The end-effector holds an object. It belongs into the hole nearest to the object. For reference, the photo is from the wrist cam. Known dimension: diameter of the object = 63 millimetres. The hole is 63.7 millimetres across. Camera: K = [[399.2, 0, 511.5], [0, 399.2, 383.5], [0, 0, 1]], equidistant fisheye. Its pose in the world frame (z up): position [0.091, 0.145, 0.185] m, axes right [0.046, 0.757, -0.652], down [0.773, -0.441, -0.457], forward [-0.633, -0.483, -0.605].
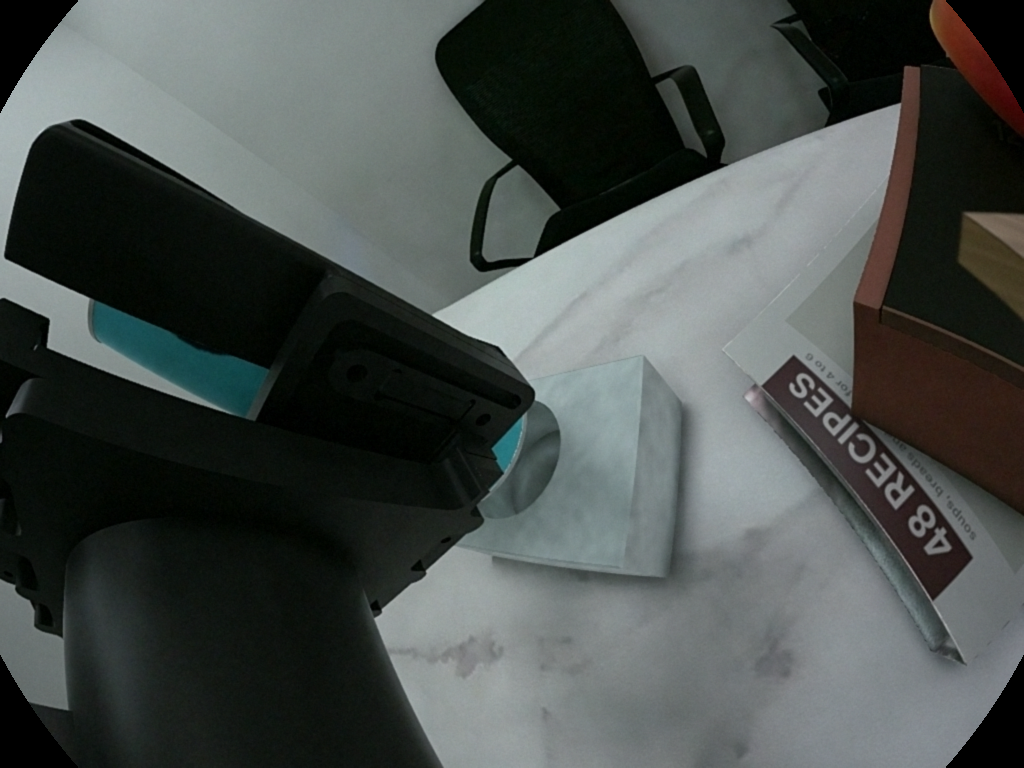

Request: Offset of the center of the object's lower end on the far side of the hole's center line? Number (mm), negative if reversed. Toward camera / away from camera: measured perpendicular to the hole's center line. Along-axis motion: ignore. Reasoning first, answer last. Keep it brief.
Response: Leading end at (476,440), hole at (507,456)
Gap along the axis ≈ 21.4 mm
Pushed straight in, it lands at (506,456)
Its miss has a component of 1.0 px away from the camera
Scale that way ≈ 1.34 px/mm
Offset = 1.0 / 1.34 = 0.7 mm
Answer: 0.7

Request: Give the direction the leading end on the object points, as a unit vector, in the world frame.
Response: [-0.01, 0.05, -1.00]

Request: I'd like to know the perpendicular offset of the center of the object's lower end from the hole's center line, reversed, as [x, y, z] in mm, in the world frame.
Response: [0.5, 0.6, 0.0]

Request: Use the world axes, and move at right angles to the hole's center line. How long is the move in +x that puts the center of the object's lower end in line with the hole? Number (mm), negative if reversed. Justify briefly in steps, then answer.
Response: Move down in the image ≈ 0.0 mm, along [0.76, -0.65, 0.00]
Move away from the camera ≈ -0.7 mm, along [-0.65, -0.76, 0.00]
x: 0.0 × 0.76 + -0.7 × -0.65 = 0.5 mm
Answer: 0.5

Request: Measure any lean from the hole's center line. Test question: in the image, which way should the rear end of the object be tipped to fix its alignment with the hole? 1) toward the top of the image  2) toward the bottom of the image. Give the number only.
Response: 1

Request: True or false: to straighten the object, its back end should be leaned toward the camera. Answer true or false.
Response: true

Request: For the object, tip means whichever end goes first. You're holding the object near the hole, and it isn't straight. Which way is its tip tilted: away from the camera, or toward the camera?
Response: toward
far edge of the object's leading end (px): (446,424)
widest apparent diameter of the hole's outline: 127 px
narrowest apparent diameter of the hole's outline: 86 px
